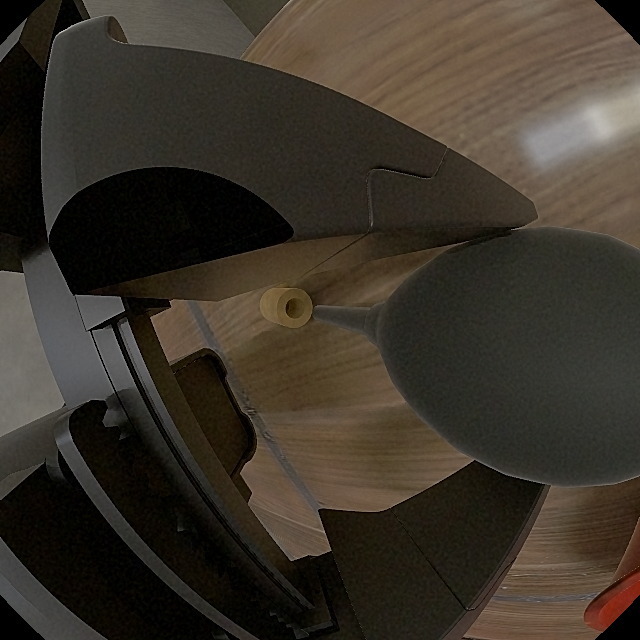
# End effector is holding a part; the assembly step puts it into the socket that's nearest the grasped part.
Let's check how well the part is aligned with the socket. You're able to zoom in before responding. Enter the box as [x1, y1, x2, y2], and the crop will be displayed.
[270, 260, 370, 360]
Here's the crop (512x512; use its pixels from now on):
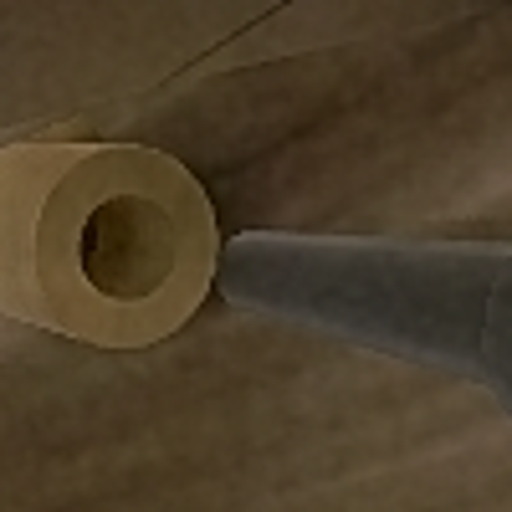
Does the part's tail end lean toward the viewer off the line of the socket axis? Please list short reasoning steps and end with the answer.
Leading end at [243, 270]
20 mm back along its center line: [391, 293]
If it were straight, that would be at [375, 293]
The difference has a component of 16.7 px away from the viewer
At about 11.41 px/mm, that's 16.7 / 11.41 = 1.5 mm
Its tail end leans asin(1.5 / 20) = 4° that way, so its leading end points toward the viewer
Answer: No
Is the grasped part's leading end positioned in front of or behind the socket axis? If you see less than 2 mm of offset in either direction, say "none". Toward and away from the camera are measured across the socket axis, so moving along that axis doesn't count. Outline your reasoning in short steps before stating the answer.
Leading end at [243, 270], socket at [128, 247]
Gap along the axis ≈ 11.6 mm
Pushed straight in, it lands at [182, 259]
Its miss has a component of 55.0 px away from the viewer
Scale that way ≈ 10.07 px/mm
Offset = 55.0 / 10.07 = 5.5 mm
Answer: Behind
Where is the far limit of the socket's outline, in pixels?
[175, 255]
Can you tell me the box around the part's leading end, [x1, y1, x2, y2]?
[209, 230, 276, 309]
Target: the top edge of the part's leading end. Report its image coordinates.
[249, 230]
